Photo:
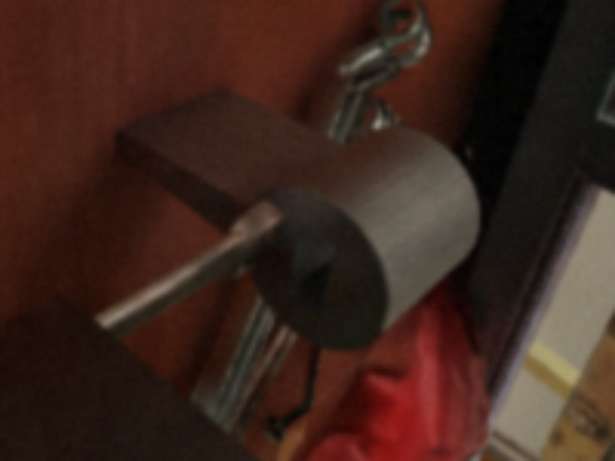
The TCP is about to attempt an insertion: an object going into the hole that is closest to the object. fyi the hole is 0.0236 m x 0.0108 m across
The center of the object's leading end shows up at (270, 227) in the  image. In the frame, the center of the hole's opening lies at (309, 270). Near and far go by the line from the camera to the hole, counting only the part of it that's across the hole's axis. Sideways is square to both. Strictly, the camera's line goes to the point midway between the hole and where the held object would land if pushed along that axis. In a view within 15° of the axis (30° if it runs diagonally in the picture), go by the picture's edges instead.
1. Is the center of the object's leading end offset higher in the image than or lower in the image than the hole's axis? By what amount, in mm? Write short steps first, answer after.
Leading end at (270, 227), hole at (309, 270)
Gap along the axis ≈ 1.9 mm
Pushed straight in, it lands at (275, 224)
Its miss has a component of 57.5 px up in the image
Scale that way ≈ 4.04 px/mm
Offset = 57.5 / 4.04 = 14.2 mm
Final answer: Higher, 14.2 mm

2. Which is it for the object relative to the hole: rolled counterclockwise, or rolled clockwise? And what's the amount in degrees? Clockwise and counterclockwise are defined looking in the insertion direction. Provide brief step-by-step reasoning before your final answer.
Across its leading end, its midline runs from (260, 218) to (280, 236)
Matched to the hole, that would run from (258, 221) to (282, 233)
So it's rolled about 16° clockwise
Final answer: Clockwise, 16 deg

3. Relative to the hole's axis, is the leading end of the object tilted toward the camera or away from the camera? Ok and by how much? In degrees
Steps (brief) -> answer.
If it were straight, the object would be seen about 49° from end-on
It's seen about 36° from end-on
Its back end leans 49 - 36 = 13° toward the camera, so its leading end points away from the camera
Final answer: Away, 13 deg

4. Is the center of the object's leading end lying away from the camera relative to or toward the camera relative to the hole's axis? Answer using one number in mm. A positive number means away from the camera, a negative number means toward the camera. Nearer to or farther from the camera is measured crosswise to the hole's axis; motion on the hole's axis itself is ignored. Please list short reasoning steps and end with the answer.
Leading end at (270, 227), hole at (309, 270)
Gap along the axis ≈ 1.9 mm
Pushed straight in, it lands at (275, 224)
Its miss has a component of 3.7 px away from the camera
Scale that way ≈ 2.65 px/mm
Offset = 3.7 / 2.65 = 1.4 mm
Final answer: 1.4
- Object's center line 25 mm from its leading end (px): (214, 262)
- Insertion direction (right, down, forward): [0.65, -0.32, 0.69]
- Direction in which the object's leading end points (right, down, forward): [0.51, -0.21, 0.83]
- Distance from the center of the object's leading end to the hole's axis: 14.3 mm
